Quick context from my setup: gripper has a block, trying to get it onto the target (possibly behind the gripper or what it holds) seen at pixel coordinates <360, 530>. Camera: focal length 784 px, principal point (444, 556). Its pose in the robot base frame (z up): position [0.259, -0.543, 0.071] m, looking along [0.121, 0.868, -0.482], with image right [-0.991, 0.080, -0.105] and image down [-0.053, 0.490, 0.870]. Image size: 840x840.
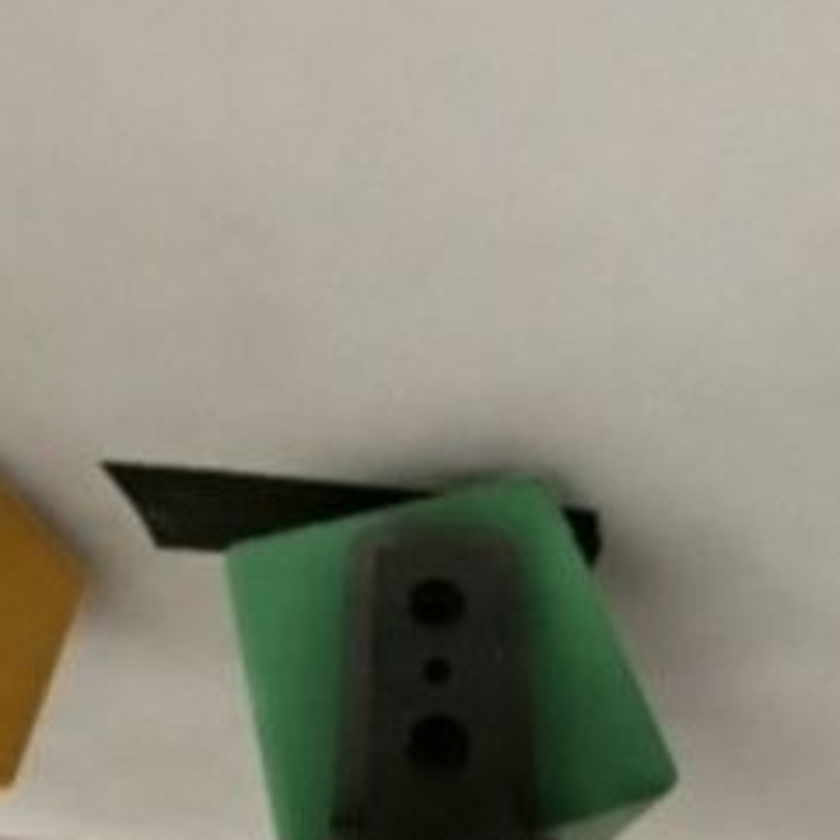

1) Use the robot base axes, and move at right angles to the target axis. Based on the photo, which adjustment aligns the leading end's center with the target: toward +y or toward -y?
+y
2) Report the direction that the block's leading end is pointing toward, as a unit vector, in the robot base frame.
[0.39, -0.02, -0.92]
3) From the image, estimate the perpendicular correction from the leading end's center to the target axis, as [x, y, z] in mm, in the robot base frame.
[8.2, 5.0, 0.0]
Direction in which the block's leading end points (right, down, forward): [-0.29, -0.83, 0.47]
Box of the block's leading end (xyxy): [219, 466, 544, 672]
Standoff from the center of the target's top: 12.6 mm
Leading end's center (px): (391, 582)
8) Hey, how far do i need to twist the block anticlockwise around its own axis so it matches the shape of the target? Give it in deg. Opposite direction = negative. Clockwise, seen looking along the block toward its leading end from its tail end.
+1
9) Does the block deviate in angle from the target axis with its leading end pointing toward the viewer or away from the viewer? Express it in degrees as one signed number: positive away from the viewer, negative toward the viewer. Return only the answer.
+4
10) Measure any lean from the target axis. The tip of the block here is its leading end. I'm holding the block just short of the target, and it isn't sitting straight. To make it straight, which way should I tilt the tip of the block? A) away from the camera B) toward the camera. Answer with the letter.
B
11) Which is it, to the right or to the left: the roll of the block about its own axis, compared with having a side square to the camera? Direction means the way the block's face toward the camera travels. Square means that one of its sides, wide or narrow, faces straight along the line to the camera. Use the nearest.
Right
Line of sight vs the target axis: 60°
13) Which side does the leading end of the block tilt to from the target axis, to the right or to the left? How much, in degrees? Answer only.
23° left
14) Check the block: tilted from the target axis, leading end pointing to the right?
No
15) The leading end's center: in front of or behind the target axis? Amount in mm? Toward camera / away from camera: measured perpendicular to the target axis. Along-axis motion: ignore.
6.8 mm in front
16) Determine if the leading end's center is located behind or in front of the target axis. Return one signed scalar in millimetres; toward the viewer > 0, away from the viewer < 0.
+6.8
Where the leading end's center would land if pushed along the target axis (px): (401, 517)
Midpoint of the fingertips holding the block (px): (428, 652)
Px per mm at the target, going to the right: 5.6
